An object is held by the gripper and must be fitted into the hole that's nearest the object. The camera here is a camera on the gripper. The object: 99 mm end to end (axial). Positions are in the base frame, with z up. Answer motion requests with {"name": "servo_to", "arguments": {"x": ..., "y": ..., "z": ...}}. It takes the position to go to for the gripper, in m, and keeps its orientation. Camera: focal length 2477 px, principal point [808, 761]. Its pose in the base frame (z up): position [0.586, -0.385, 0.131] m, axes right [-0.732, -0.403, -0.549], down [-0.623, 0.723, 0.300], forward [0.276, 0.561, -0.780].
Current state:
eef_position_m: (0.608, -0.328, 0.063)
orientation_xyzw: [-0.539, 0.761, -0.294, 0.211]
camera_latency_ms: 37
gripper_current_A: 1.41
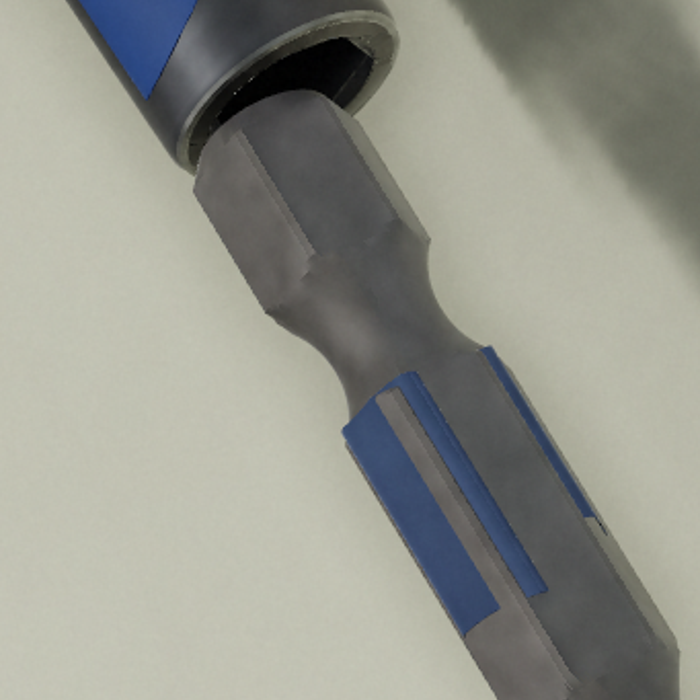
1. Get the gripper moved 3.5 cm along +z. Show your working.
Now at (0.608, -0.328, 0.063)
Move by (0.000, 0.000, 0.035)
x: 0.608 + 0.000 = 0.608
y: -0.328 + 0.000 = -0.328
z: 0.063 + 0.035 = 0.098
=> {"name": "servo_to", "arguments": {"x": 0.608, "y": -0.328, "z": 0.098}}
